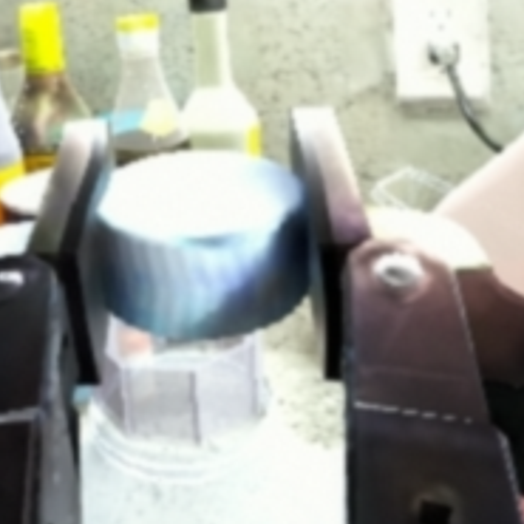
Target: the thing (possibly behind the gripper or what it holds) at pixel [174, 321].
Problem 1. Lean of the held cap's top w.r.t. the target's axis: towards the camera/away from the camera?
Towards
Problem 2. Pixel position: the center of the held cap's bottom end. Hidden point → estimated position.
[201, 275]
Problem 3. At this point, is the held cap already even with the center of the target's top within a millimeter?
No
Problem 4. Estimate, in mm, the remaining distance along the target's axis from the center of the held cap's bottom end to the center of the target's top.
7 mm
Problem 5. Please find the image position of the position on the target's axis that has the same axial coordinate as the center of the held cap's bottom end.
[170, 278]
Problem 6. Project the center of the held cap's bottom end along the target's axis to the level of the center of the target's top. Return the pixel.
[205, 318]
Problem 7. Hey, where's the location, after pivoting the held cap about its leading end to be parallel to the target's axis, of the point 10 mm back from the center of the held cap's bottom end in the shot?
[196, 212]
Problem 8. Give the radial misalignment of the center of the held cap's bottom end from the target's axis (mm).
5 mm
